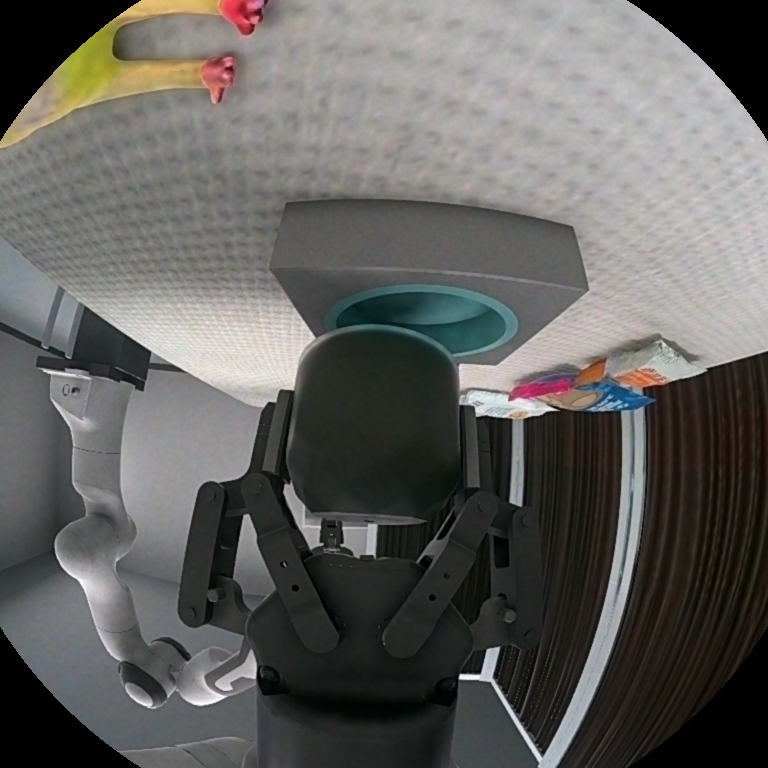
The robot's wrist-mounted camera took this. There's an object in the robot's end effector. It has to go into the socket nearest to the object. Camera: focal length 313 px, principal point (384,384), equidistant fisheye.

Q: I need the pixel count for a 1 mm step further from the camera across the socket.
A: 0.8
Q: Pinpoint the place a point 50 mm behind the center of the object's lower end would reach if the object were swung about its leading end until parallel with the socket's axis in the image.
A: (372,483)
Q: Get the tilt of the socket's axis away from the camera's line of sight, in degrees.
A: 69 deg
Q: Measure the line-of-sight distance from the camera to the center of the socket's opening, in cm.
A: 14.5 cm
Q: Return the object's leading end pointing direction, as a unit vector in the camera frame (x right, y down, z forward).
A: [0.04, -0.86, 0.50]
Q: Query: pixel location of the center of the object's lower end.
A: (377,377)
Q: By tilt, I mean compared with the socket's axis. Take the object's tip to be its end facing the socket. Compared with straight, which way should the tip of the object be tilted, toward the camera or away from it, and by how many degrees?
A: Toward the camera, 19°
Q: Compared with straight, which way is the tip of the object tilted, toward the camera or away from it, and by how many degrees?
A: Away from the camera, 19°
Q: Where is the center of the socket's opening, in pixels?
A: (420,331)
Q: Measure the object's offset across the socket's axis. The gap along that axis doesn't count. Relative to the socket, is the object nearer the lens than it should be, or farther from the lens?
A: Farther
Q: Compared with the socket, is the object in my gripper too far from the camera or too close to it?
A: It's too far from the camera.
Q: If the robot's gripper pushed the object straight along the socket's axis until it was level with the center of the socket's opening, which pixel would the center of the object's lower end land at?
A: (380,337)
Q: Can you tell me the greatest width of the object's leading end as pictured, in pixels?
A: 161 px
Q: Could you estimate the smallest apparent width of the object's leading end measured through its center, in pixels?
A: 87 px
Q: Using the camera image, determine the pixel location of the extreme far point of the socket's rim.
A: (415,355)
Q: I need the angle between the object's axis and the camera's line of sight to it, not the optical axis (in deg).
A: 59 deg
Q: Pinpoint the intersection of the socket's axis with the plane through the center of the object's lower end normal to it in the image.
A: (419,374)
